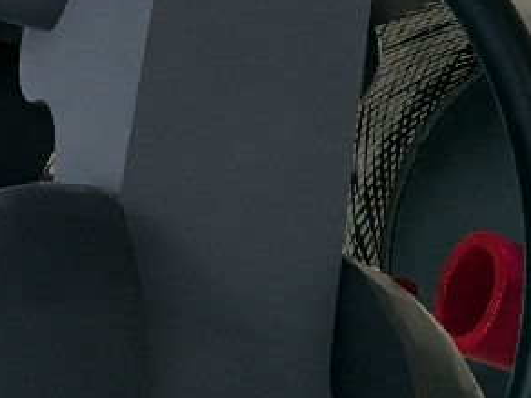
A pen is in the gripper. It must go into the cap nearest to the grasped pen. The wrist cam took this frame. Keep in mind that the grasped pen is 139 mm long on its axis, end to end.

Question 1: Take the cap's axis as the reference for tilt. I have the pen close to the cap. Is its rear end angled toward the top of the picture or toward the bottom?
Bottom

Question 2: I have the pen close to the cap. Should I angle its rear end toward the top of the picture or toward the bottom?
Top

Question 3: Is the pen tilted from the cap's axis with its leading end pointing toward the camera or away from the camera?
Away

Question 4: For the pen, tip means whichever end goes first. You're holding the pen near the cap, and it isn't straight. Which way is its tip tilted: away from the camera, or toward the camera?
away

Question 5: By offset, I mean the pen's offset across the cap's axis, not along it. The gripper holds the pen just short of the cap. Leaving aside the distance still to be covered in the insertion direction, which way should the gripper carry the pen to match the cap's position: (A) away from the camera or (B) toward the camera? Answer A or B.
B

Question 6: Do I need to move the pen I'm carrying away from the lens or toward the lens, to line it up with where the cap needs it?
I need to move it toward the lens.
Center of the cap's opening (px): [466, 290]
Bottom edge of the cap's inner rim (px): [452, 335]
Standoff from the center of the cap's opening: 0.3 cm
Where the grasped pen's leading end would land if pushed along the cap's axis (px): [436, 301]
